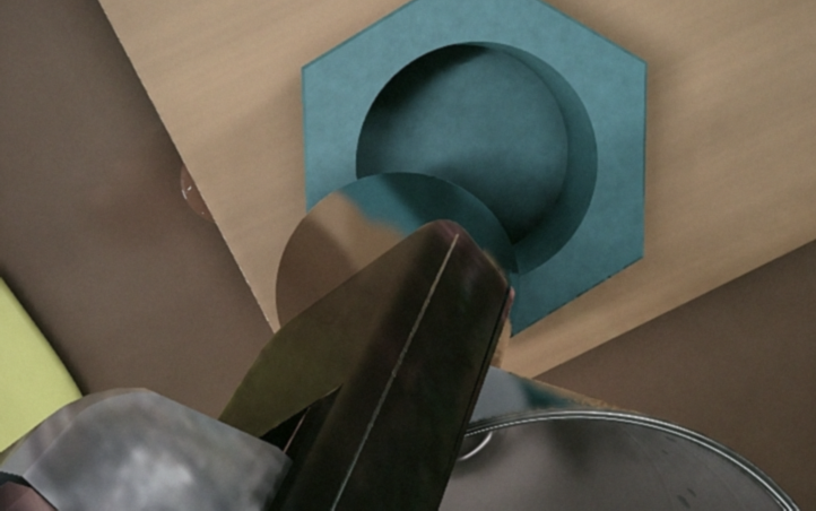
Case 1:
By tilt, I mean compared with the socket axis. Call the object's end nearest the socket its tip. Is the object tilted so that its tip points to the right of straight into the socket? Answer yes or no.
no
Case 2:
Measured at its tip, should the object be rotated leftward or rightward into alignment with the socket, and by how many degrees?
Rightward, 2°
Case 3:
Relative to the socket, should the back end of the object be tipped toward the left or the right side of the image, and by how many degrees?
Toward the left side, 2 degrees
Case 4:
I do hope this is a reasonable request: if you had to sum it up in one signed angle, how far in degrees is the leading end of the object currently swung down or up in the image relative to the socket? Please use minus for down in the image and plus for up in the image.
+3°
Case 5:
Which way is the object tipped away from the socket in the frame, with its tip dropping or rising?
rising
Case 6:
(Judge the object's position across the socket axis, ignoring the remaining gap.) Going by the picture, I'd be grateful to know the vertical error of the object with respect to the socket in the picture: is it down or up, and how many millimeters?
Down, 22.5 mm
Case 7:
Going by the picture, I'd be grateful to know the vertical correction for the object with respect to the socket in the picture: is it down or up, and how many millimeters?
Up, 22.5 mm
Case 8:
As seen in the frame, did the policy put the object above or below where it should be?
Below
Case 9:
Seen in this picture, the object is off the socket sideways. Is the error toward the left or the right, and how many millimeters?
Toward the left, 15.0 mm
